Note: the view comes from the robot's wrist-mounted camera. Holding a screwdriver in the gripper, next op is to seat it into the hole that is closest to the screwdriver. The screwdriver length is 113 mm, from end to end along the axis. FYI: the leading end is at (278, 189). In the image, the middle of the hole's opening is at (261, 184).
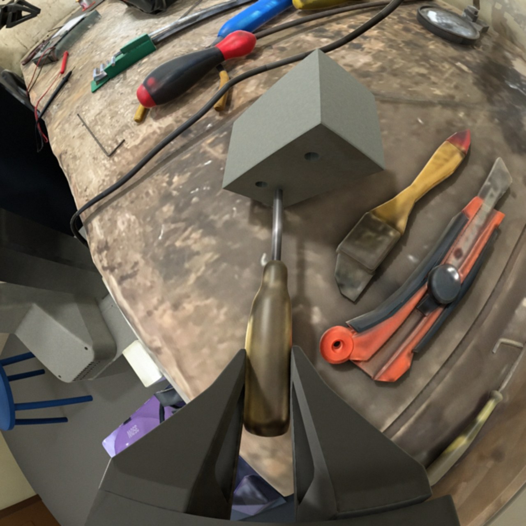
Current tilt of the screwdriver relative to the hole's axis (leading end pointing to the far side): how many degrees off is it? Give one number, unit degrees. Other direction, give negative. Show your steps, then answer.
If it were straight, the screwdriver would be seen about 64° from end-on
It's seen about 58° from end-on
Its back end leans 64 - 58 = 6° to the near side, so its leading end points to the far side
Final answer: 6

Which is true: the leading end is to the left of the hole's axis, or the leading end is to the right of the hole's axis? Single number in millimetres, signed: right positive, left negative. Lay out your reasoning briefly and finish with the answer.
Leading end at (278, 189), hole at (261, 184)
Gap along the axis ≈ 0.8 mm
Pushed straight in, it lands at (278, 188)
Its miss has a component of 17.6 px right
Scale that way ≈ 2.03 px/mm
Offset = 17.6 / 2.03 = 8.7 mm
Final answer: 8.7

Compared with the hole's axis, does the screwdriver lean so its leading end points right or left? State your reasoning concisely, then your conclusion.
Leading end at (278, 189)
50 mm back along its center line: (276, 289)
If it were straight, that would be at (269, 290)
The difference has a component of 5.5 px right
At about 2.26 px/mm, that's 5.5 / 2.26 = 2.4 mm
Its back end leans asin(2.4 / 50) = 3° that way, so its leading end points left
Final answer: Left

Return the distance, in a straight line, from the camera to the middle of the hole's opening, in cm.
13.3 cm

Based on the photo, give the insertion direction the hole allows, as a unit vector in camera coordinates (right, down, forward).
[0.09, -0.98, 0.18]

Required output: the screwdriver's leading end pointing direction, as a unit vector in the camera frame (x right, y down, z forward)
[0.04, -0.96, 0.28]

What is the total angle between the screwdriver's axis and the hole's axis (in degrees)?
6
